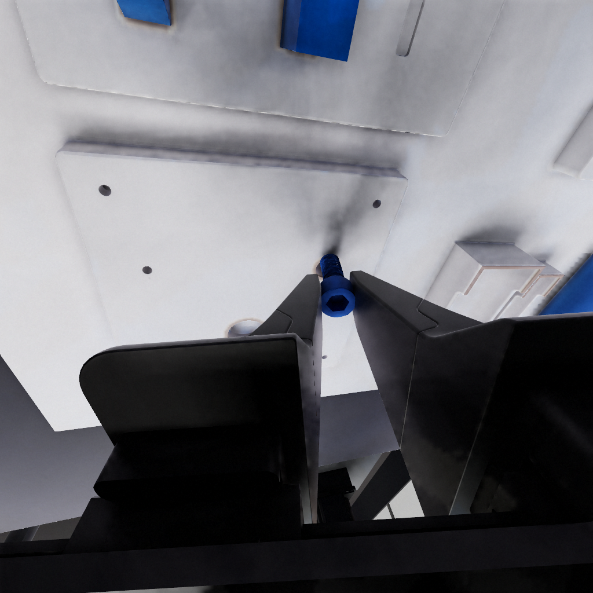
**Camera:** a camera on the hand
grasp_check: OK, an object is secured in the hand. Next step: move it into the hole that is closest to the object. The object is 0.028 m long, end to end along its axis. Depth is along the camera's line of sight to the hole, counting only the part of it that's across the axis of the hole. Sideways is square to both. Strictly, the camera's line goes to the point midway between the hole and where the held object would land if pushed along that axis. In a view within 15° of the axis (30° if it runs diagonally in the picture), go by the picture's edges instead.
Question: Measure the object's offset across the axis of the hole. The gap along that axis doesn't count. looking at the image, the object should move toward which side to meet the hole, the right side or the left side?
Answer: the left side
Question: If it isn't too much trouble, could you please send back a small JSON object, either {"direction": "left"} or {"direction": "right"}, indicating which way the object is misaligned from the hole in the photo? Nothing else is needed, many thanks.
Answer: {"direction": "right"}
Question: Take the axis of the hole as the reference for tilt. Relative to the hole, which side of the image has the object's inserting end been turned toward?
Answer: Right
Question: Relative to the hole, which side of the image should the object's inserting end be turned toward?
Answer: Left
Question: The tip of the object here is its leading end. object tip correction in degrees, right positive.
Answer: -8.6
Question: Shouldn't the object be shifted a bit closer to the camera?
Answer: No
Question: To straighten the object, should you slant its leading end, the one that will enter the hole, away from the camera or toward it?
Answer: toward
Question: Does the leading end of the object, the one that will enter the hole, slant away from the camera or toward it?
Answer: away
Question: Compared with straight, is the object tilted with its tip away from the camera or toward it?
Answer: It's tilted with its tip away from the camera.
